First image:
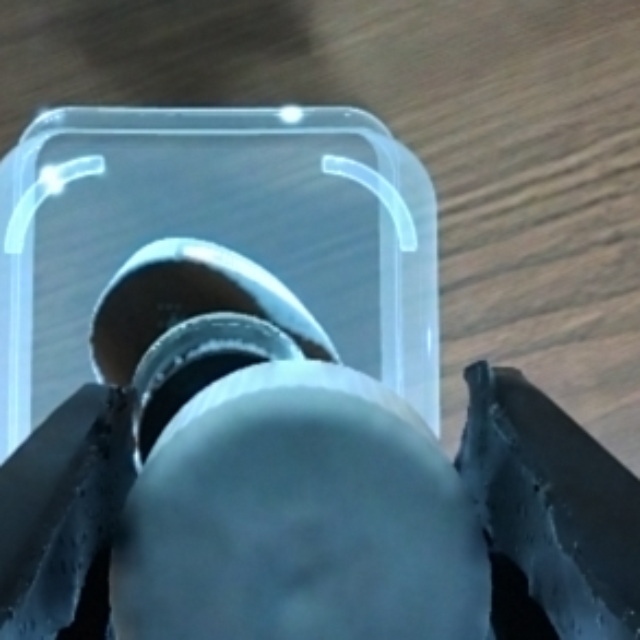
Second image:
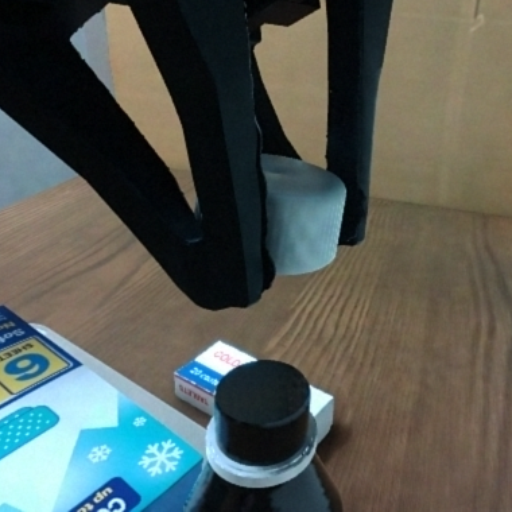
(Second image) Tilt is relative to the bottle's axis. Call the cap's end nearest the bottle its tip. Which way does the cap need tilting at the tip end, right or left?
Right
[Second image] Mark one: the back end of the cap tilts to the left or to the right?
right
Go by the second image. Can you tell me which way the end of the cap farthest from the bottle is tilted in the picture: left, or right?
Right
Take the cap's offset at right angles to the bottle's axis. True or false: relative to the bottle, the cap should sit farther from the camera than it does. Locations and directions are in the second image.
True
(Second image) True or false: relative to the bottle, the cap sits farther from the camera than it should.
False
